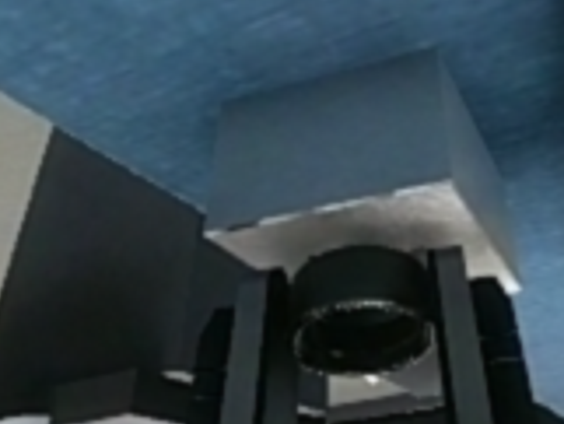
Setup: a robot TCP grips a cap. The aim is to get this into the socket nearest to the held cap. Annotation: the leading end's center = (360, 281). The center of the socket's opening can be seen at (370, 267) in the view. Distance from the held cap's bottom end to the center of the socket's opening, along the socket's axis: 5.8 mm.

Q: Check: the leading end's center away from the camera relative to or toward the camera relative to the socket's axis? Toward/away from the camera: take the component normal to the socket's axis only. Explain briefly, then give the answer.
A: Leading end at (360, 281), socket at (370, 267)
Gap along the axis ≈ 5.8 mm
Pushed straight in, it lands at (360, 252)
Its miss has a component of 15.8 px toward the camera
Scale that way ≈ 1.85 px/mm
Offset = 15.8 / 1.85 = 8.5 mm
=> Toward
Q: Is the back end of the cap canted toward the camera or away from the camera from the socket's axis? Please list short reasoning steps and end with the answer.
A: If it were straight, the cap would be seen about 71° from end-on
It's seen about 59° from end-on
Its back end leans 71 - 59 = 12° toward the camera, so its leading end points away from the camera
=> Toward
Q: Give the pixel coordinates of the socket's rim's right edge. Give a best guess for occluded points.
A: (438, 263)
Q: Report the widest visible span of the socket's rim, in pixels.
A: 136 px
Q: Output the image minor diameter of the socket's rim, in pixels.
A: 50 px
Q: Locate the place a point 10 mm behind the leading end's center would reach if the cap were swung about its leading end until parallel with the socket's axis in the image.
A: (361, 336)
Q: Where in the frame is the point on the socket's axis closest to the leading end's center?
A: (371, 295)
